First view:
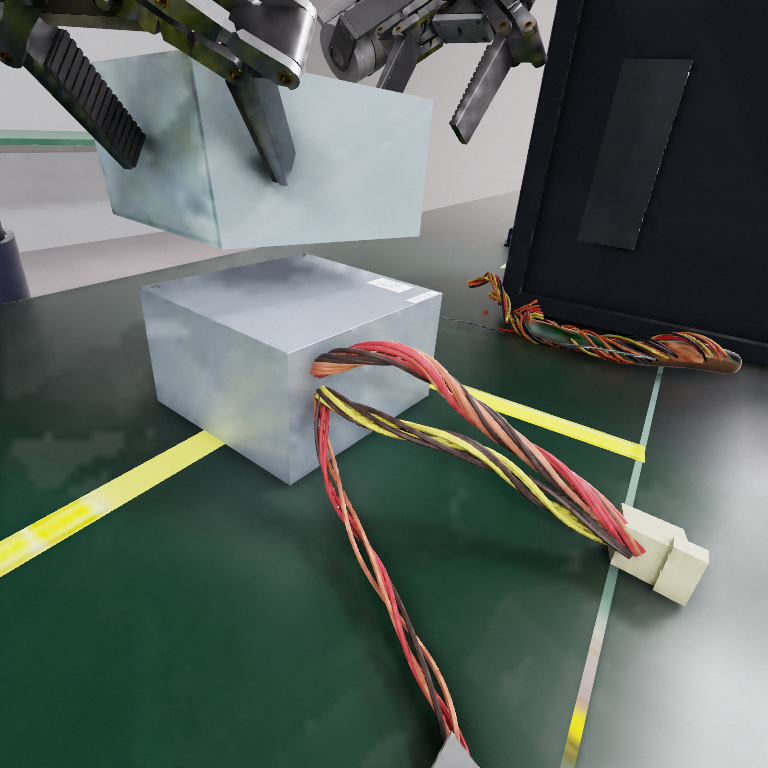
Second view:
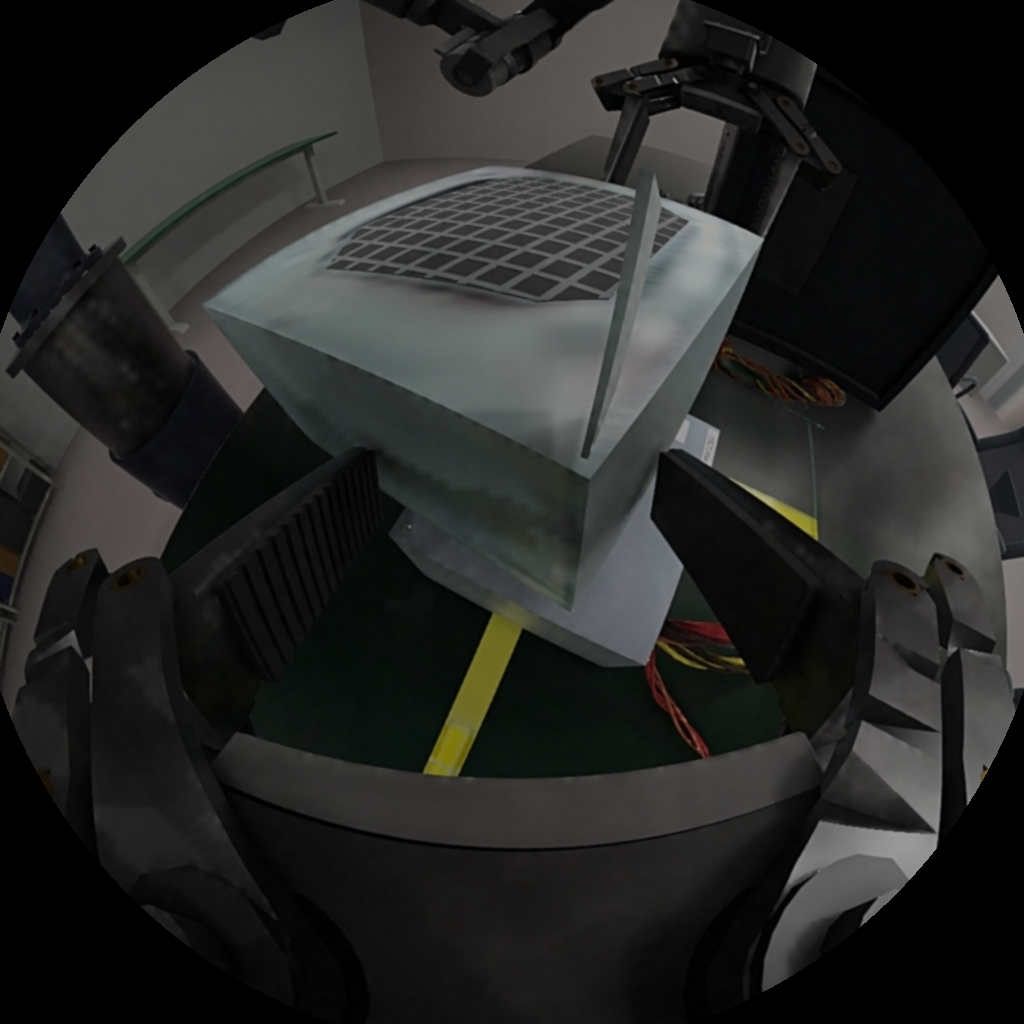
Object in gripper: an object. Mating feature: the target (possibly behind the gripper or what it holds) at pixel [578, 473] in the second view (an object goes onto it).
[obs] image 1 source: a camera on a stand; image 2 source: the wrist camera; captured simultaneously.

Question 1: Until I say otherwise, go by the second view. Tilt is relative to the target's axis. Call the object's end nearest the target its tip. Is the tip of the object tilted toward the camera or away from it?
toward
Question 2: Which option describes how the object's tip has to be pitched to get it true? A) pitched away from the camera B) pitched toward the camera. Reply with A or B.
A
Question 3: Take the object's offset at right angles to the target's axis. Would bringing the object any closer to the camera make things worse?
No
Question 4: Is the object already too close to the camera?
No
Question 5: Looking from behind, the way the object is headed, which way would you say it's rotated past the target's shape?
Clockwise.
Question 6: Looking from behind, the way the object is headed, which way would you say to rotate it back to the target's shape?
Counterclockwise.
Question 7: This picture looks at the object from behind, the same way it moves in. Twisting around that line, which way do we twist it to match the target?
Counterclockwise.
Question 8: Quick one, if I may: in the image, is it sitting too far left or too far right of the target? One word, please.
left
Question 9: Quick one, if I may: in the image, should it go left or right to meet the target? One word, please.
right
